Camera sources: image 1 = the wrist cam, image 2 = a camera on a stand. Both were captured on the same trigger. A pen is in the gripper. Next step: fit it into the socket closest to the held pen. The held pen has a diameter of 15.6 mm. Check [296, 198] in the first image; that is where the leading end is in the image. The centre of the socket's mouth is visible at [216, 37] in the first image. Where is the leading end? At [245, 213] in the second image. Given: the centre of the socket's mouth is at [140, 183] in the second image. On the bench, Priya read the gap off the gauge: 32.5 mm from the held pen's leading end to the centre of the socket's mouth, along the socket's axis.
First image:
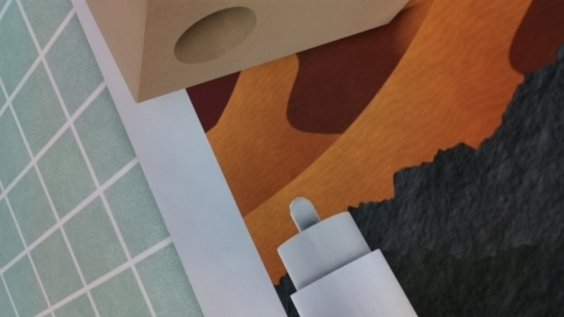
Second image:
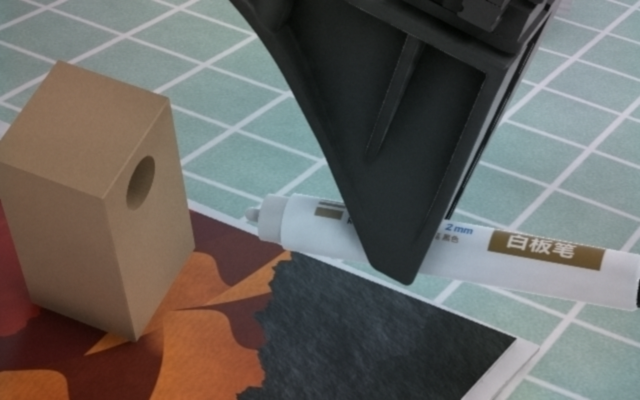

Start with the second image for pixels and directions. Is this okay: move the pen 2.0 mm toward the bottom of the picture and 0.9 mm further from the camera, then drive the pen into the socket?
No. Tilt the pen's tail end 9° toward the bottom of the picture, pivoting on its leading end. Then make that move, and slide it straight in.
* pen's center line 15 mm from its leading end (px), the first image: [340, 282]
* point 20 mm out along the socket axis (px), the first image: [267, 132]
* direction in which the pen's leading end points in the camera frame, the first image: [-0.45, -0.84, 0.30]
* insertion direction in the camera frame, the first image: [-0.47, -0.87, 0.15]
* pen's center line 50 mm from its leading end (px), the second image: [419, 244]
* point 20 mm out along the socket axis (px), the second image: [203, 205]
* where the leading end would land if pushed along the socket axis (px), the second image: [142, 176]
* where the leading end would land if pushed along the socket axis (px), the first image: [208, 35]
